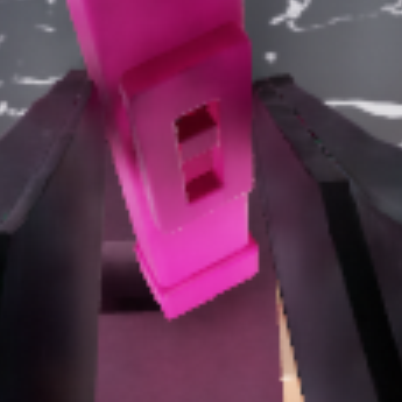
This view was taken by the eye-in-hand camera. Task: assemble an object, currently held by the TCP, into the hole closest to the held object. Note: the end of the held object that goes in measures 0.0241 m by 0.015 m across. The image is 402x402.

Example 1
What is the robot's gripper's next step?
Swing the object's back end 6 degrees away from the viewer, pivoting on its leading end. Twist it 28 degrees clockwise, as seen from its back end. Shift the object 17.7 mm to the left and 7.6 mm away from the viewer. Then slide it straight in.
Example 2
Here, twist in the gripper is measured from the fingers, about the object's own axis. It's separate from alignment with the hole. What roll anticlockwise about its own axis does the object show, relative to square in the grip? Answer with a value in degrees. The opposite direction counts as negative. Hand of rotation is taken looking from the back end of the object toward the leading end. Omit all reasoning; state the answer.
24
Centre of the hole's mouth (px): x=124, y=275
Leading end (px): x=199, y=270
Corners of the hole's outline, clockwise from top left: x=70, y=242, x=181, y=238, x=181, y=311, x=63, y=315
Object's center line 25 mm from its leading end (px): x=193, y=228
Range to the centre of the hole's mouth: 23.0 cm
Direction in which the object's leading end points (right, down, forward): [0.07, 0.54, 0.84]
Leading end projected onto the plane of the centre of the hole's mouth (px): x=202, y=284
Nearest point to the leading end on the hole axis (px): x=119, y=261
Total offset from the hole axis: 19.3 mm
